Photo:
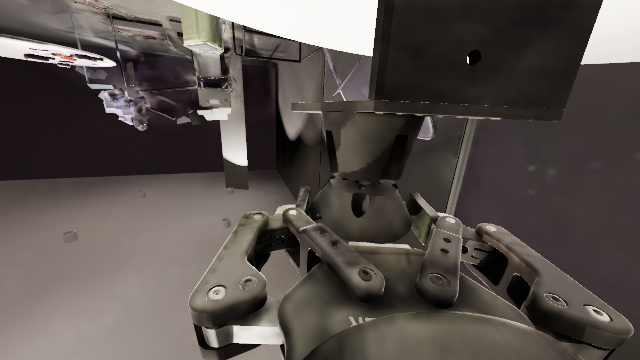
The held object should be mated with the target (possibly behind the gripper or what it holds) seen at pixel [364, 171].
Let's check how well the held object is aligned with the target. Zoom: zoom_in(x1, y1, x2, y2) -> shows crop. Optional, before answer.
zoom_in(310, 110, 440, 240)
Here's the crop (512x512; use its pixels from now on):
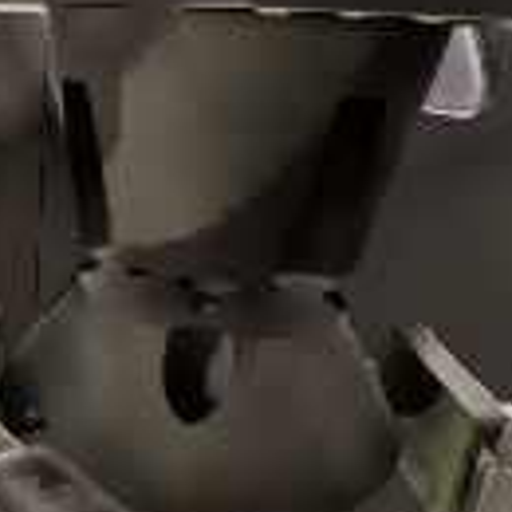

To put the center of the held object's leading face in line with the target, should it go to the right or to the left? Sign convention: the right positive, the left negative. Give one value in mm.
0

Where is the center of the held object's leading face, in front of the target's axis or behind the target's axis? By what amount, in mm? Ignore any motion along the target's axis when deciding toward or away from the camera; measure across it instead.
Hard to tell from this view: somewhere between 6 mm in front and 6 mm behind. I'd look again from closer, or from another side.

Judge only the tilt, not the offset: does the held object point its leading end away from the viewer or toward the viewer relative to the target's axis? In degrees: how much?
Toward, 5°
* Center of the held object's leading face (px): (208,280)
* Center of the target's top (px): (214,243)
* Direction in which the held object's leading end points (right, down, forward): [0.05, -0.92, -0.38]
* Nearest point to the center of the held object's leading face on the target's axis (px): (210,286)
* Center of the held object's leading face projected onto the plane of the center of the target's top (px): (213,239)
